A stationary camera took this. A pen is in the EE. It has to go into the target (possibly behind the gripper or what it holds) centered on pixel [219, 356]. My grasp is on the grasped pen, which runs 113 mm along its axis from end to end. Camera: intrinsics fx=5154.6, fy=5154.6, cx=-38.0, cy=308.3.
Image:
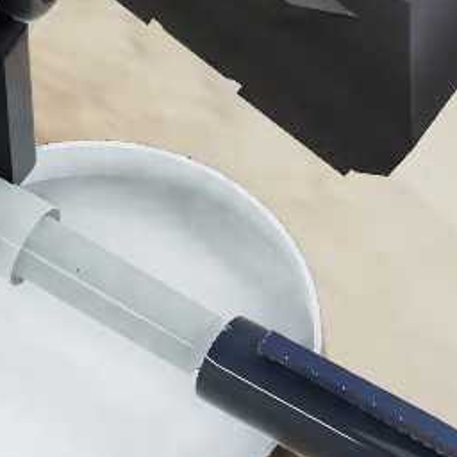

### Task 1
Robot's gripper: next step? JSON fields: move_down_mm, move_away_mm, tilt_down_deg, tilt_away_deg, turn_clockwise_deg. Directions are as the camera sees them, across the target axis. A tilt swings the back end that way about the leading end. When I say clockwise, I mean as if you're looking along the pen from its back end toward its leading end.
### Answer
{"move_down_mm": 0.3, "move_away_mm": -1.6, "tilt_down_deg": 2, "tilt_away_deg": 3, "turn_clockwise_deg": 0}
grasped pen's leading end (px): (204, 345)
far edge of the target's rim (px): (228, 361)
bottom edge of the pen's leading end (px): (186, 375)
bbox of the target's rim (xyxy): [197, 321, 240, 391]
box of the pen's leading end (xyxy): [185, 316, 222, 375]
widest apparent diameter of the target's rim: 78 px
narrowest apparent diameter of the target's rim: 22 px
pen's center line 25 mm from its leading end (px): (45, 253)
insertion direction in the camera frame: [0.83, 0.46, -0.33]
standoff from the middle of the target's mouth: 3.0 mm
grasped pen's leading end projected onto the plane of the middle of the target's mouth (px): (223, 356)
